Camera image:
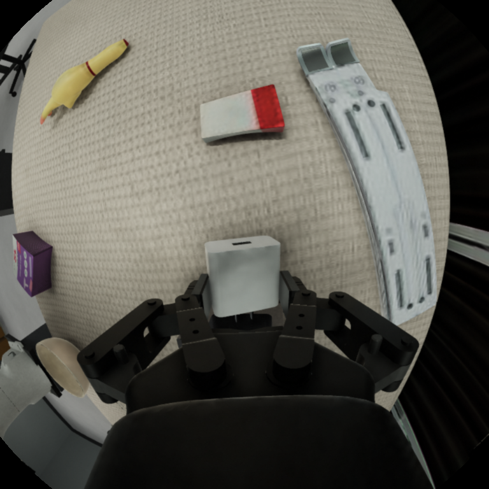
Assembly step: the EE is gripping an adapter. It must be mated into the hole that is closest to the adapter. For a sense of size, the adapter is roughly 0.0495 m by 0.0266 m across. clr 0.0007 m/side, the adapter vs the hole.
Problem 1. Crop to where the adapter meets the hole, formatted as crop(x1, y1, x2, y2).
crop(170, 220, 310, 360)
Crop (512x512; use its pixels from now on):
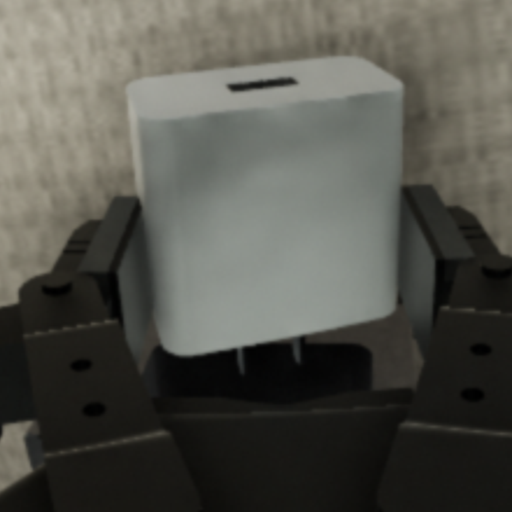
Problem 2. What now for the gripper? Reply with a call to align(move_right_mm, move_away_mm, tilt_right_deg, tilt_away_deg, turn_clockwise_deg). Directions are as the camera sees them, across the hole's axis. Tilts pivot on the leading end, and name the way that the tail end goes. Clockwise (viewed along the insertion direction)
align(-3.6, -2.3, 0, 4, 22)
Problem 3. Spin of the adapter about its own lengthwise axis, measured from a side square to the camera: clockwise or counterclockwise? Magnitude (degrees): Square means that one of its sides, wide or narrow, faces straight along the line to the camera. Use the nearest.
counterclockwise, 15°
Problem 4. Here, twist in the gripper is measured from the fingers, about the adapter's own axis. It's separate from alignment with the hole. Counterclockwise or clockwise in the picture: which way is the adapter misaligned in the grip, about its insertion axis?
counterclockwise
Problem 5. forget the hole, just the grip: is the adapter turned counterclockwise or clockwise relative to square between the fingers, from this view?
counterclockwise
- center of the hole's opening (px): (256, 375)
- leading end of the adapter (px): (272, 366)
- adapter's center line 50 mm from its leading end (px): (263, 158)
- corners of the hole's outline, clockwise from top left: (157, 339), (372, 342), (374, 415), (127, 407)
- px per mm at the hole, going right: 4.6
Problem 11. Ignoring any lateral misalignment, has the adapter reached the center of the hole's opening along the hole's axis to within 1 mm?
yes
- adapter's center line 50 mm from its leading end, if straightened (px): (261, 152)
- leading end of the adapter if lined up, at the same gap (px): (255, 373)
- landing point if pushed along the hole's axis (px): (272, 369)
